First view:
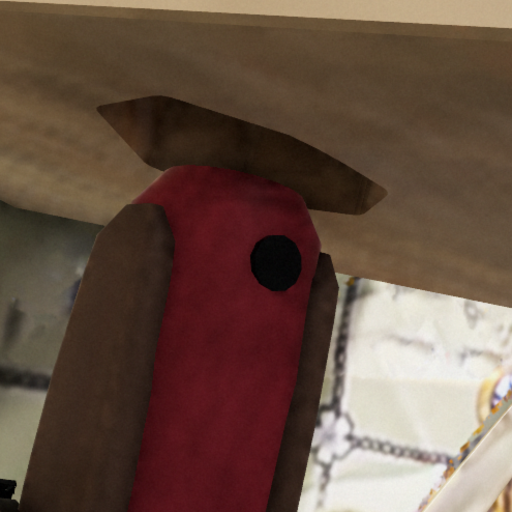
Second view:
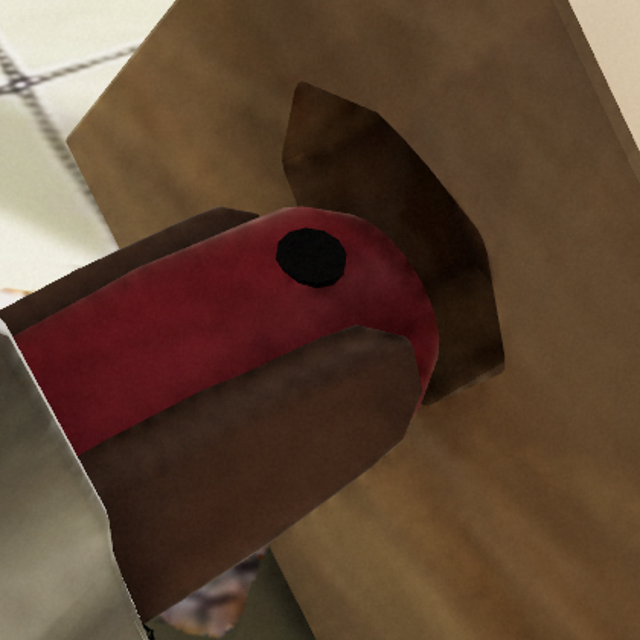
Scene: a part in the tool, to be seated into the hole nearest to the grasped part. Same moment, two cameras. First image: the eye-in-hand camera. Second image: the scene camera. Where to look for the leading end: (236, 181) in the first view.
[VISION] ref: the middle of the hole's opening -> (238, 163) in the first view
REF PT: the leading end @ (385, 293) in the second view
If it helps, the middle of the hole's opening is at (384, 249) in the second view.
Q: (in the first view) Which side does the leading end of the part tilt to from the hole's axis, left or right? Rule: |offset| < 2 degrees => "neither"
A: Left

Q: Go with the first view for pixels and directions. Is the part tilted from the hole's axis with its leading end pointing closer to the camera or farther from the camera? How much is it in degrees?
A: 0 degrees

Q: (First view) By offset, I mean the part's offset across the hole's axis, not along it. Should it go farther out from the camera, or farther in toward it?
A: Farther in toward the camera, 4 mm.
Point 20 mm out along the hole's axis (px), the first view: (188, 328)
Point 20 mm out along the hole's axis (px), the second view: (207, 338)
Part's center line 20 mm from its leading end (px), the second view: (218, 390)
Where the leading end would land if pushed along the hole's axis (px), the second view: (394, 288)
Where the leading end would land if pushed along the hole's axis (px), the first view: (238, 173)

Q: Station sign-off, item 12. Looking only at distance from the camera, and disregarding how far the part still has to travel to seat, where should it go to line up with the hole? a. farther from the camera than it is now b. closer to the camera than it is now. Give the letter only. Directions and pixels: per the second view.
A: b

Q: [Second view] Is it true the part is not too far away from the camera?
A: No

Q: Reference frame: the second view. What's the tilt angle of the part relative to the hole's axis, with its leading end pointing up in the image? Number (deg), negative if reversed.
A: 2
